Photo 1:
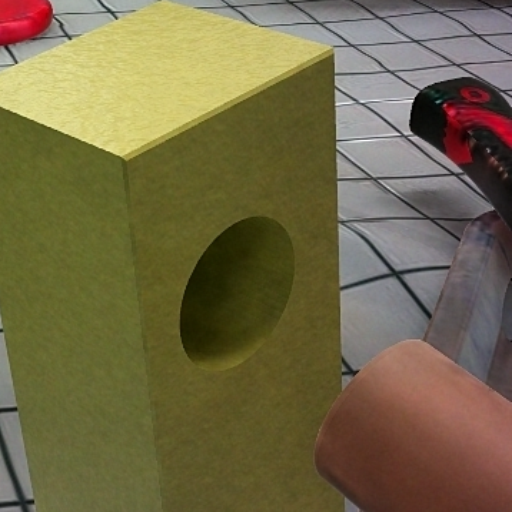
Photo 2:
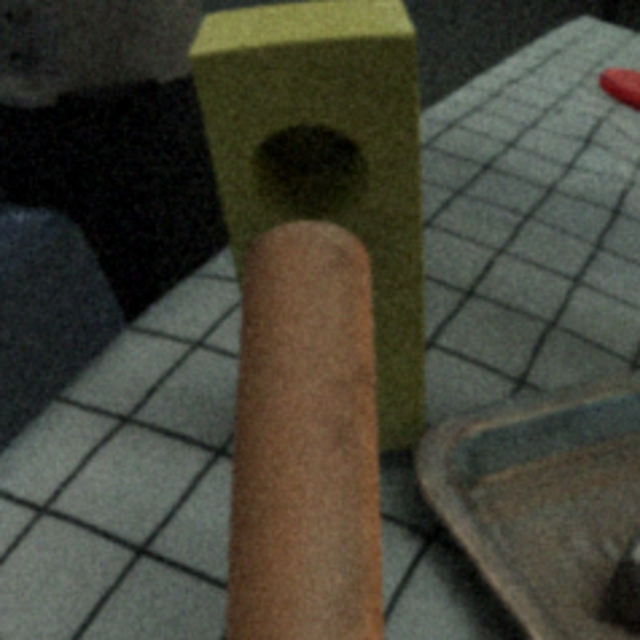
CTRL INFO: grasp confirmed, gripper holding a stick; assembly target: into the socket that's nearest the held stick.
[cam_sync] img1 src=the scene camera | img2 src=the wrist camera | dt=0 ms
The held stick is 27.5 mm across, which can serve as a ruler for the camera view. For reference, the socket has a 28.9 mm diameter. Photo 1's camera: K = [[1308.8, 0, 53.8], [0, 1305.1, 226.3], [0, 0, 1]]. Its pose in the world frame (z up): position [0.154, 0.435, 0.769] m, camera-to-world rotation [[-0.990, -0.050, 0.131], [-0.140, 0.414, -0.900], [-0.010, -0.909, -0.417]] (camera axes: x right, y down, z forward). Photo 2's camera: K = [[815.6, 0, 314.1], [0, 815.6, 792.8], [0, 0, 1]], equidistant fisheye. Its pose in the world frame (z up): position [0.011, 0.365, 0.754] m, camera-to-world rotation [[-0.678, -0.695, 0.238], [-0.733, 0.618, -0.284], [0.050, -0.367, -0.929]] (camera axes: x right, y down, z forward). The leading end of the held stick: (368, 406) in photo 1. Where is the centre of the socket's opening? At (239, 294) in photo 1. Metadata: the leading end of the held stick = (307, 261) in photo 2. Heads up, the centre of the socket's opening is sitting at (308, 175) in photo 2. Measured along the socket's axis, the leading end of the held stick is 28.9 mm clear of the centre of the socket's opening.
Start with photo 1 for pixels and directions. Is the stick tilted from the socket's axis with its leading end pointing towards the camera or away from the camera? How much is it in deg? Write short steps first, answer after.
If it were straight, the stick would be seen about 61° from end-on
It's seen about 69° from end-on
Its rear end leans 69 - 61 = 8° away from the camera, so its leading end points towards the camera
So: 8° towards
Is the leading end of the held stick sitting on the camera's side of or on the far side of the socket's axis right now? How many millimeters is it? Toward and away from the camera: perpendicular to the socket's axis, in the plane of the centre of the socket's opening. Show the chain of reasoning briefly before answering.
Photo 1: leading end at (368, 406), socket at (239, 294)
Photo 2: leading end at (307, 261), socket at (308, 175)
Let g be the gap along the axis, d the offset away from photo 1's camera, and s the offset downward in photo 1
s ≈ 7.1 mm
In photo 1 it looks 26.5 mm out along the axis: 0.81 g + 0.59 d - 0.01 s = 26.5
In photo 2 it looks -0.1 mm across the axis (right is positive): 0.79 d - 0.62 s = -0.1
Solving: g = 28.8 mm, d = 5.4 mm
So: 5.4 mm to the far side
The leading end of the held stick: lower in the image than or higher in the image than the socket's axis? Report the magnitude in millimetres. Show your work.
Leading end at (368, 406), socket at (239, 294)
Gap along the axis ≈ 28.9 mm
Pushed straight in, it lands at (237, 339)
Its miss has a component of 40.4 px down in the image
Scale that way ≈ 5.67 px/mm
Offset = 40.4 / 5.67 = 7.1 mm
So: 7.1 mm lower
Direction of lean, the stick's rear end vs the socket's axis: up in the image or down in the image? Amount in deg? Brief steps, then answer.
Leading end at (368, 406)
10 mm back along its center line: (417, 443)
If it were straight, that would be at (419, 432)
The difference has a component of 11.2 px down in the image
At about 6.36 px/mm, that's 11.2 / 6.36 = 1.8 mm
Its rear end leans asin(1.8 / 10) = 10° that way, so its leading end points up in the image
So: 10° down
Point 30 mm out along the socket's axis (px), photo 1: (378, 361)
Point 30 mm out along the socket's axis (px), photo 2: (308, 230)
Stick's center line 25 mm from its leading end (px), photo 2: (306, 341)
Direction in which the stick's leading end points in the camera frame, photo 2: [0.00, -0.99, 0.15]
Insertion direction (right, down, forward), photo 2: [0.00, -0.93, 0.37]
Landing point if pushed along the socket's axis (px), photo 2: (307, 205)
